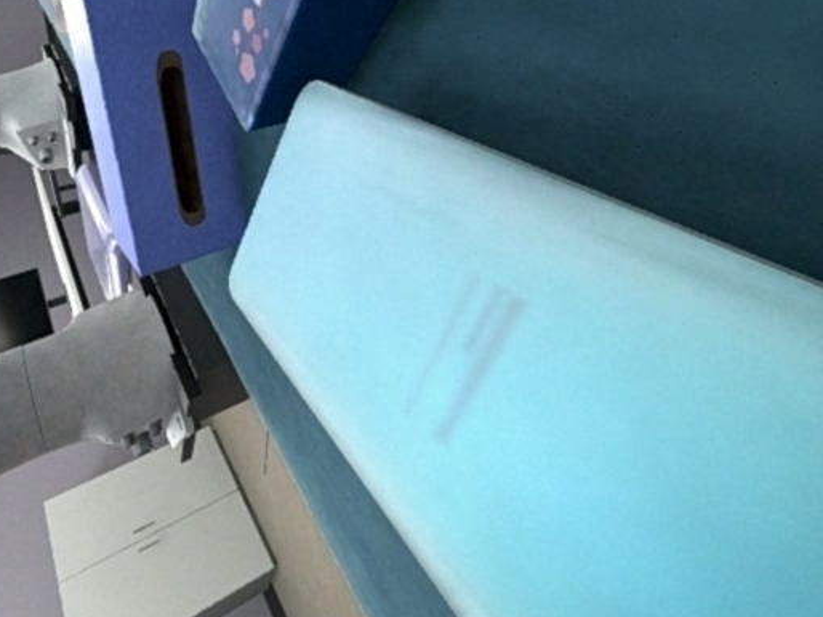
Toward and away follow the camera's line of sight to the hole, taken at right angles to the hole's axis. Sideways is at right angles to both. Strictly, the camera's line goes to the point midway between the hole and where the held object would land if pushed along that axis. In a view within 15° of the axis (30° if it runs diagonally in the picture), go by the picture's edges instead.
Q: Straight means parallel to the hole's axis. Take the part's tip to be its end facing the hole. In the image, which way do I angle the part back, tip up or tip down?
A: Tip down
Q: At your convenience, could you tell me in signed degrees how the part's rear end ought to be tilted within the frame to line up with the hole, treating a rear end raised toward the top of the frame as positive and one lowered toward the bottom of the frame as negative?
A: +7.0°
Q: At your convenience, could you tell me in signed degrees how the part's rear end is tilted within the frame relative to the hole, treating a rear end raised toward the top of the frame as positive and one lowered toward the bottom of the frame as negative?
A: -7.0°
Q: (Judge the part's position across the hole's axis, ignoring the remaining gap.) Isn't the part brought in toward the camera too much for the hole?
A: Yes
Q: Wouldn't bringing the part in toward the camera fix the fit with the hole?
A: No
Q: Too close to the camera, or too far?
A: Too close.
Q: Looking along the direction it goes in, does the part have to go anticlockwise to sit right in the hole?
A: Yes
